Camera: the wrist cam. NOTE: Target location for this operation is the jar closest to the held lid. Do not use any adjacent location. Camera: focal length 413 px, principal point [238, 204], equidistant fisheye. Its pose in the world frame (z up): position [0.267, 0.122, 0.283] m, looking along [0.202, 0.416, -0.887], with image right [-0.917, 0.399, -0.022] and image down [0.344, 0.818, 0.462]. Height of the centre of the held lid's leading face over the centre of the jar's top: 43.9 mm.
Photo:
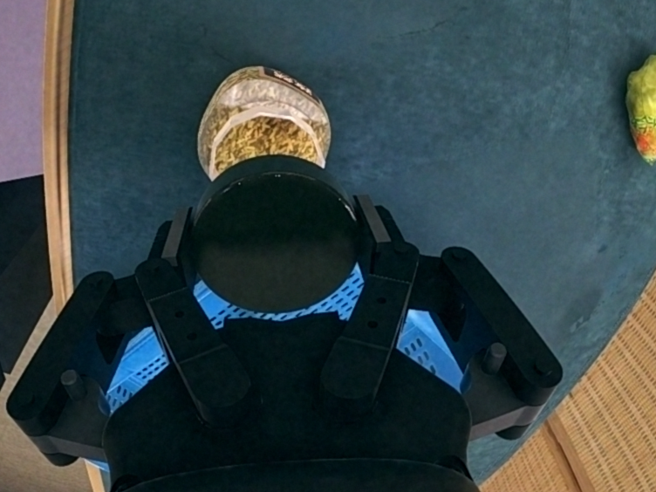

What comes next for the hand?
Move the held lid 7.5 mm toward the viewer. Then slide it straight on.
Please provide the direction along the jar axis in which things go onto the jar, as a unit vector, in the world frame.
[0.00, 0.00, -1.00]
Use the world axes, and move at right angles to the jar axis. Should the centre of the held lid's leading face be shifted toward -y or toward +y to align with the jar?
-y
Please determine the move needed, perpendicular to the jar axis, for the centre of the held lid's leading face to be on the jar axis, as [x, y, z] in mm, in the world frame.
[-1.6, -7.4, 0.0]
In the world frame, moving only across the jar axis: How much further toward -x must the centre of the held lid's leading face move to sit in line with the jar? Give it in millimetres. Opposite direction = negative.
+1.6
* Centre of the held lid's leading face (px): [274, 227]
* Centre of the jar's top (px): [267, 168]
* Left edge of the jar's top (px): [209, 175]
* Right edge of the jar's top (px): [324, 162]
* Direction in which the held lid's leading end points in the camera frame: [0.04, -0.47, 0.88]
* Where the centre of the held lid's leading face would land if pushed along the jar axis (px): [269, 182]
